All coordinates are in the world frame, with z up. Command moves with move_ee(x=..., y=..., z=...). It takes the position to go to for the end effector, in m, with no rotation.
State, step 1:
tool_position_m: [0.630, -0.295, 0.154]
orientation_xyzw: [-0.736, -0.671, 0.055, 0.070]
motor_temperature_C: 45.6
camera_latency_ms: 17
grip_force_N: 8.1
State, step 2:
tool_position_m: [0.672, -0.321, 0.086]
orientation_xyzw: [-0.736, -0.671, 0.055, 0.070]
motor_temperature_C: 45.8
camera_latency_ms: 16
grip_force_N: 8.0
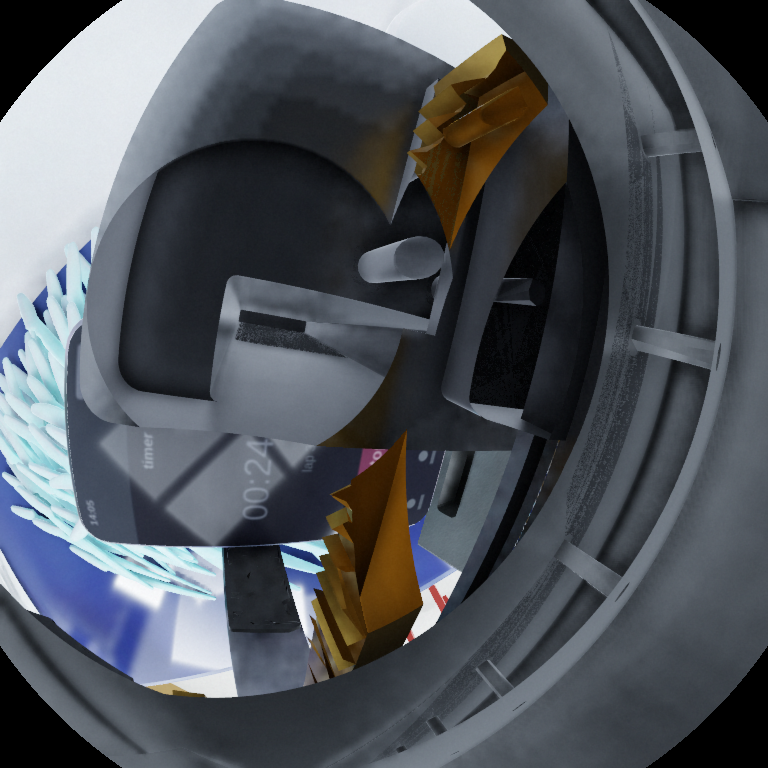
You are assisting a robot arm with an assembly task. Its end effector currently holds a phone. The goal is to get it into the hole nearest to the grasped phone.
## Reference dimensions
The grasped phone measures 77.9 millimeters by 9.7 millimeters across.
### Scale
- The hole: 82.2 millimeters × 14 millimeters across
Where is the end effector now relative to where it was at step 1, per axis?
[0.042, -0.026, -0.068]

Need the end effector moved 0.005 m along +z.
move_ee(x=0.672, y=-0.321, z=0.091)

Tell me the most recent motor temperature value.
45.8 C
